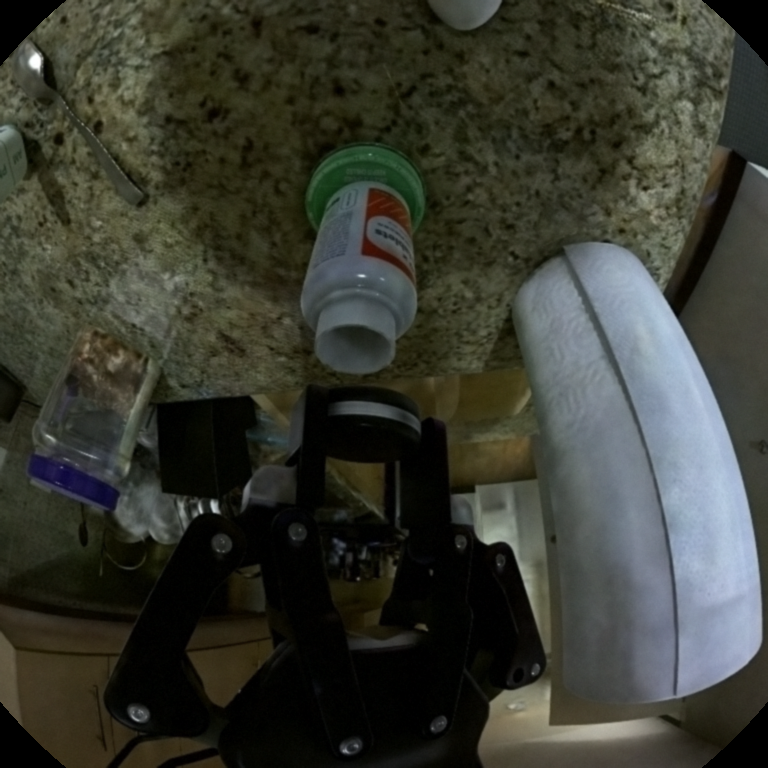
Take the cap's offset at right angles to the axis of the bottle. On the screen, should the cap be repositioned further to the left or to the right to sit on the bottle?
It should be repositioned further to the left.
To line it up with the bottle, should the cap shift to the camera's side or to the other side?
the camera's side
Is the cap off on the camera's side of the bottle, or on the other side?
the other side
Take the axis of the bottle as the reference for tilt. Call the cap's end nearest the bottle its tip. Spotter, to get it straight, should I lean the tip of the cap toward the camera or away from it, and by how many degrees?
Away from the camera, 3.6°
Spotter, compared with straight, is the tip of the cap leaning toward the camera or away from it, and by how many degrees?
Toward the camera, 3.6°
